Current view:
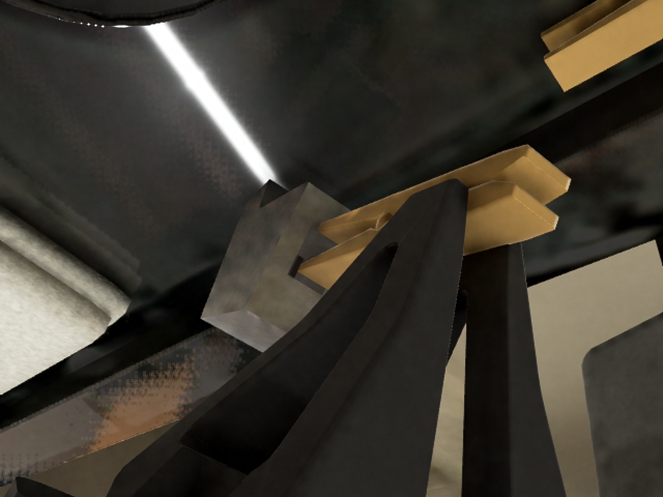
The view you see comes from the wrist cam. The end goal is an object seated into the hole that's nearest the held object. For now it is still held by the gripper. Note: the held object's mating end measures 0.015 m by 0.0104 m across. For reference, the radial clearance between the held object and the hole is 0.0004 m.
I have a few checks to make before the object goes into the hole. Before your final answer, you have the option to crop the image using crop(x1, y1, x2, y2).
crop(240, 200, 370, 330)
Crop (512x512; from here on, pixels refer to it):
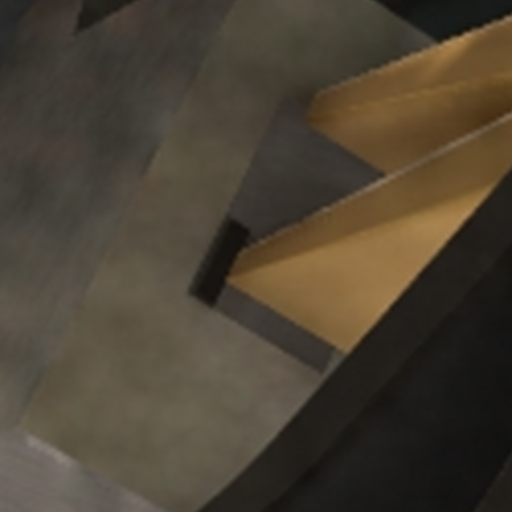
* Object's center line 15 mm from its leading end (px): (439, 190)
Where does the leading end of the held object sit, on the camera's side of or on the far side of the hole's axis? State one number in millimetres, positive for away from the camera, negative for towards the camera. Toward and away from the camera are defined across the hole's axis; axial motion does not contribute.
2.2
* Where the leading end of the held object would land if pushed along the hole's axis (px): (330, 224)
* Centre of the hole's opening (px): (303, 233)
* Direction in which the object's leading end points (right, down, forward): [-0.45, 0.15, 0.88]
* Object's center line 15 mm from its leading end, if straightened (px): (441, 190)
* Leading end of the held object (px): (333, 224)
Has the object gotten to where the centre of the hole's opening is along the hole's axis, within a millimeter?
Yes
